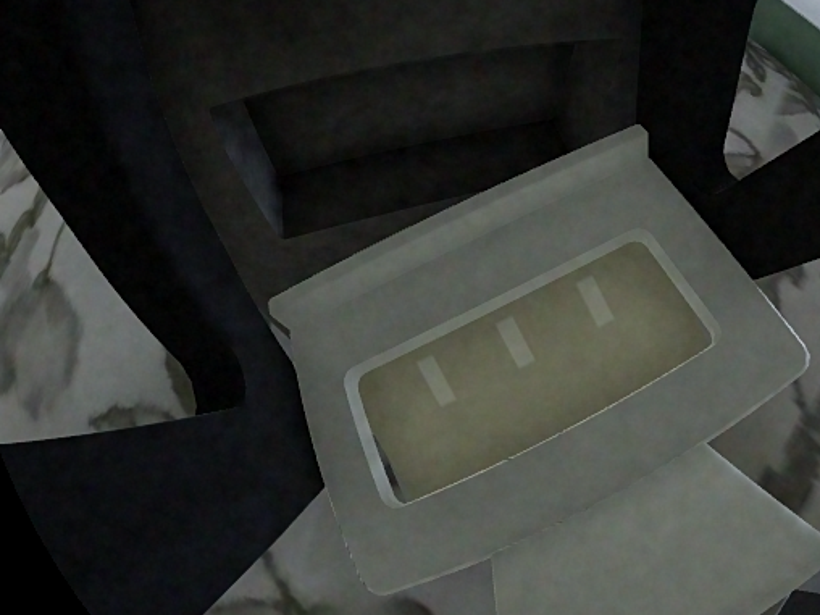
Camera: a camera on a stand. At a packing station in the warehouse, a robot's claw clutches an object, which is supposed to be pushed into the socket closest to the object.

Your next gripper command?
Swing the object's back end 4 deg left and 9 deg to the far side, pivoting on its leading end. Turn it 14 deg clockwise, as seen from its back end. Move the object 1.5 mm left and 6.0 mm to the near side. Then push it straight in.

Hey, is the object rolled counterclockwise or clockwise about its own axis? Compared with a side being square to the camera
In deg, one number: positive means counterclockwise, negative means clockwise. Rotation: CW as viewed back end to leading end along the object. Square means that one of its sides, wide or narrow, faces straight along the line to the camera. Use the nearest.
3

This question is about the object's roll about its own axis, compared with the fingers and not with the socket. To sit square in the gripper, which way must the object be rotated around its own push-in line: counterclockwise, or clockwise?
It must be rotated clockwise, by 12 degrees.

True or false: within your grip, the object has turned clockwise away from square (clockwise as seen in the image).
False

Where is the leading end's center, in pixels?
[476, 262]

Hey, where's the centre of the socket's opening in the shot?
[428, 142]

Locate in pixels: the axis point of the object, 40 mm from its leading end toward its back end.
[640, 562]

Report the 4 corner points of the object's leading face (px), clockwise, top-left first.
[265, 298], [640, 120], [637, 232], [362, 368]

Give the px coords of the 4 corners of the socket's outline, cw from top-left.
[205, 109], [627, 37], [582, 169], [279, 241]

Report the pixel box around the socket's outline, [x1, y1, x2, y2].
[205, 37, 627, 241]

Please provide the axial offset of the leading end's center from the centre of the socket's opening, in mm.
16.3 mm

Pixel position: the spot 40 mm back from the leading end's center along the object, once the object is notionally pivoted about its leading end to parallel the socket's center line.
[609, 565]
